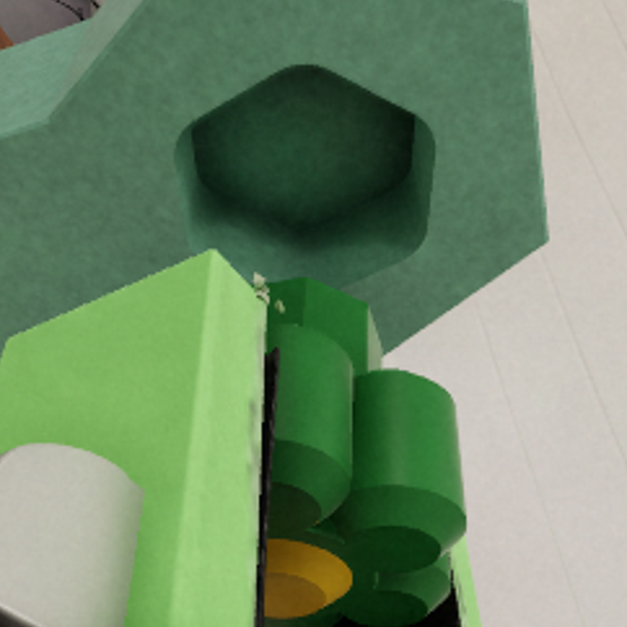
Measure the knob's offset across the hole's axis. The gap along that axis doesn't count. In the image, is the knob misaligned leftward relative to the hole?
Yes

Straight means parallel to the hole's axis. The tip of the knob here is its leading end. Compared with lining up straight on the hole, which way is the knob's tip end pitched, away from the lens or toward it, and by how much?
Toward the lens, 3°

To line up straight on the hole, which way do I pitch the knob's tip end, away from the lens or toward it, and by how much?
Away from the lens, 3°

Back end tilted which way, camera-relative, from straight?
Away from the camera.

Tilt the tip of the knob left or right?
Left
